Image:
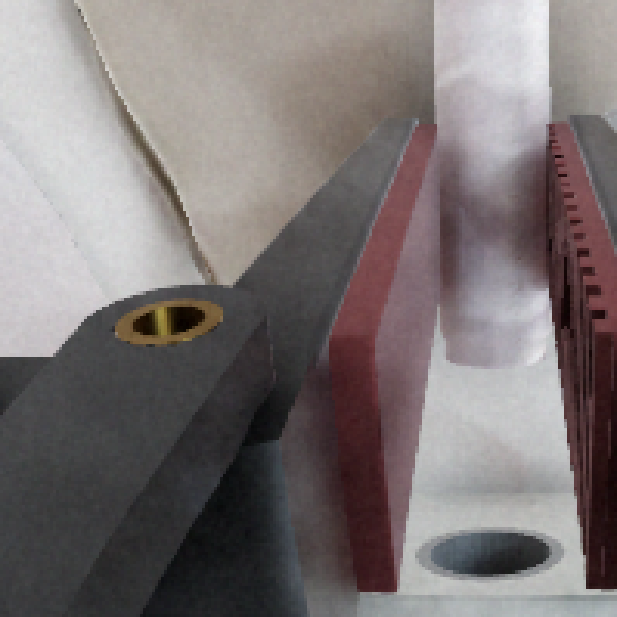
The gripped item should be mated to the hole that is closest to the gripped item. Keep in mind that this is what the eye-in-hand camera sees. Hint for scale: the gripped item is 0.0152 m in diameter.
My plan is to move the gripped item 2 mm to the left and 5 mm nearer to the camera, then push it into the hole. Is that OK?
No. Tilt the gripped item's rear end 4° further from the camera, pivoting on its leading end. Then make that move, and guide it straight in.
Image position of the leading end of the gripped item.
(495,356)
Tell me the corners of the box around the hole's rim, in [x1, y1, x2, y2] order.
[429, 531, 550, 575]
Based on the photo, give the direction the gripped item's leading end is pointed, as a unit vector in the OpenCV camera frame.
[0.01, 0.98, 0.19]
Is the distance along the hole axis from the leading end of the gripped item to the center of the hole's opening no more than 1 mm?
No
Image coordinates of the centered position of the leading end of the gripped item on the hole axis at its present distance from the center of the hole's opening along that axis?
(483,363)
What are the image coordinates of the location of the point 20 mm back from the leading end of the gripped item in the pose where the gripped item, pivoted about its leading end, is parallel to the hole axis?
(492,211)
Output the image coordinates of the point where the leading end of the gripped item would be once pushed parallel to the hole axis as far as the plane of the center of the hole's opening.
(501,539)
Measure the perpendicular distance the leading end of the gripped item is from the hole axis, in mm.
6 mm
